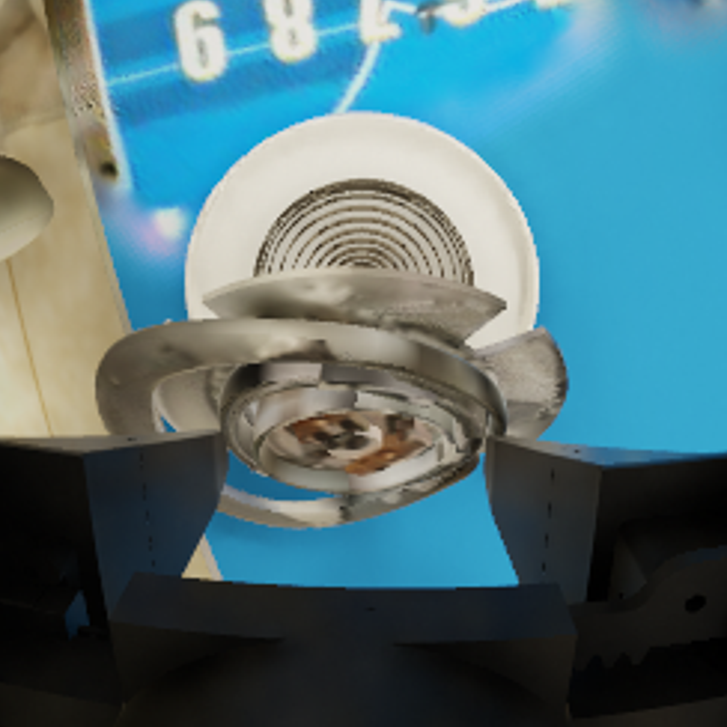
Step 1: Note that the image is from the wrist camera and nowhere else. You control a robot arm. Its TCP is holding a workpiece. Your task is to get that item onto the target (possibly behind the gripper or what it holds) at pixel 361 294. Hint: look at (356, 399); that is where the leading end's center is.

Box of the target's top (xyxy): [184, 115, 539, 451]
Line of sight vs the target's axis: 18°
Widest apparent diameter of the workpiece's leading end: 420 px
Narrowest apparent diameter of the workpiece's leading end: 215 px
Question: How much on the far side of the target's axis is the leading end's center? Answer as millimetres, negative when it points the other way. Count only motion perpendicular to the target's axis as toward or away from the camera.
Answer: 9.8
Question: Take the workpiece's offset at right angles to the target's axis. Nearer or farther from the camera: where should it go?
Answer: nearer
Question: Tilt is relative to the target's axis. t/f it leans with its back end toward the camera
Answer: false
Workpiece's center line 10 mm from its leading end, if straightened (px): (355, 418)
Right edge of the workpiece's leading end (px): (561, 400)
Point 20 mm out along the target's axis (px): (360, 317)
